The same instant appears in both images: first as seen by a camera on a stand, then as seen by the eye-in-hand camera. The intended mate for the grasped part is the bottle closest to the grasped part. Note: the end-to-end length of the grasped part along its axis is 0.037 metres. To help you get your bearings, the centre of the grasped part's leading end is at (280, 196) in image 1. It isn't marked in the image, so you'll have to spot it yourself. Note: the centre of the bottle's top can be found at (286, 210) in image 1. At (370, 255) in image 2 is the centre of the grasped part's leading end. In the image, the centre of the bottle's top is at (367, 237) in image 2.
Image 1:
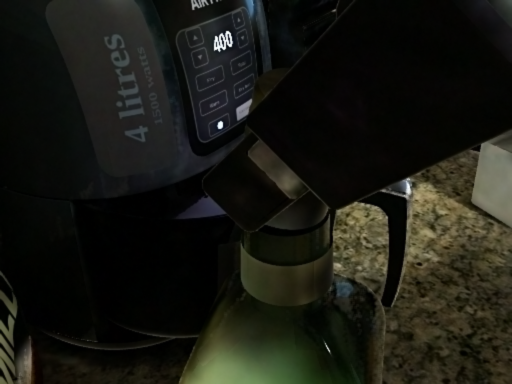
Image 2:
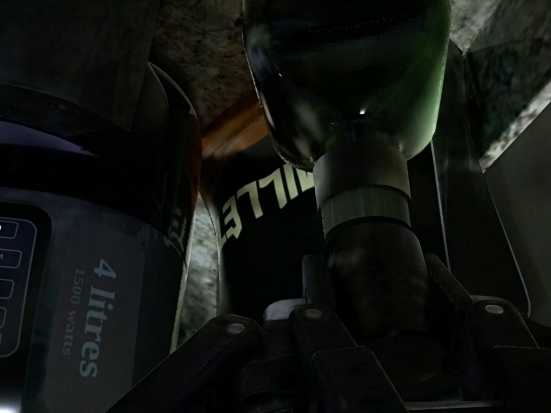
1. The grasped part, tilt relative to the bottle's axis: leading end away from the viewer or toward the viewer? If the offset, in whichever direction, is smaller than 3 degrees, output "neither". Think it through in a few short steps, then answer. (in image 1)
Leading end at (280, 196)
10 mm back along its center line: (287, 171)
If it were straight, that would be at (279, 169)
The difference has a component of 1.4 px toward the viewer
At about 1.62 px/mm, that's 1.4 / 1.62 = 0.9 mm
Its tail end leans asin(0.9 / 10) = 5° that way, so its leading end points away from the viewer
Answer: Away

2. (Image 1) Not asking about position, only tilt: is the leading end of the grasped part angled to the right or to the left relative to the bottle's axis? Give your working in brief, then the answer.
Leading end at (280, 196)
10 mm back along its center line: (287, 171)
If it were straight, that would be at (279, 169)
The difference has a component of 7.4 px to the right
At about 3.28 px/mm, that's 7.4 / 3.28 = 2.3 mm
Its tail end leans asin(2.3 / 10) = 13° that way, so its leading end points to the left
Answer: Left

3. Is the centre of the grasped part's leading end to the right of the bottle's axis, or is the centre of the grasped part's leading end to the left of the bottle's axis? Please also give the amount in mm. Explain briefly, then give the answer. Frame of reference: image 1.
Leading end at (280, 196), bottle at (286, 210)
Gap along the axis ≈ 5.4 mm
Pushed straight on, it lands at (280, 210)
Its miss has a component of 5.9 px to the left
Scale that way ≈ 3.12 px/mm
Offset = 5.9 / 3.12 = 1.9 mm
Answer: 1.9 mm left

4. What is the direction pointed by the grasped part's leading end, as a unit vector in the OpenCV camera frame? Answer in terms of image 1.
[-0.19, 0.78, 0.60]

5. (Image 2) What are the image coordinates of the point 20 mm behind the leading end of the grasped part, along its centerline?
(380, 308)

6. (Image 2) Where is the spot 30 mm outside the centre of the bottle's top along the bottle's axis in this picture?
(379, 329)

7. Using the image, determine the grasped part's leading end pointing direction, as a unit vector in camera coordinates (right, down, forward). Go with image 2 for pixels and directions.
[-0.01, -0.71, 0.71]

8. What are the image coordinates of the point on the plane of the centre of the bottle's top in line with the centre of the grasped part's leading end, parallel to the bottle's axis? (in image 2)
(368, 240)

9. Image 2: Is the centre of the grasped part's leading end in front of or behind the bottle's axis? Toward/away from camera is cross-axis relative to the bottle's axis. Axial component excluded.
Behind

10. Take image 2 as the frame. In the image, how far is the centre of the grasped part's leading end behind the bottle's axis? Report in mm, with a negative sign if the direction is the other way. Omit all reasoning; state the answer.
1.9
